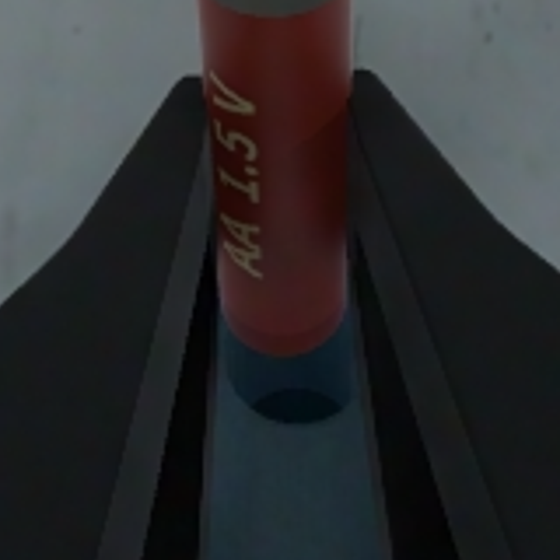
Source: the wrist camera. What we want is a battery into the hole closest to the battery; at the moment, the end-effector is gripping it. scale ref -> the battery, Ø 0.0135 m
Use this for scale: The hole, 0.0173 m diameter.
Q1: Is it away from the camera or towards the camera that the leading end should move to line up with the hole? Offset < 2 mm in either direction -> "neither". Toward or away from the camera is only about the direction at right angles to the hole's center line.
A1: away
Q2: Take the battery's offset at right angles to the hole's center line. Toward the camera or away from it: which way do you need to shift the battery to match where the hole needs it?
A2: Away
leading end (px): [283, 302]
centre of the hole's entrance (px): [296, 351]
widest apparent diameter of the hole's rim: 146 px
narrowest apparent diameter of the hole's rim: 139 px
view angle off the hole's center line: 30.3°
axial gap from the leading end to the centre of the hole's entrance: 1.6 cm
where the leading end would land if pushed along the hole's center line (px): [284, 384]
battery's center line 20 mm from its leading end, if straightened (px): [281, 184]
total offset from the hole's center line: 0.4 cm
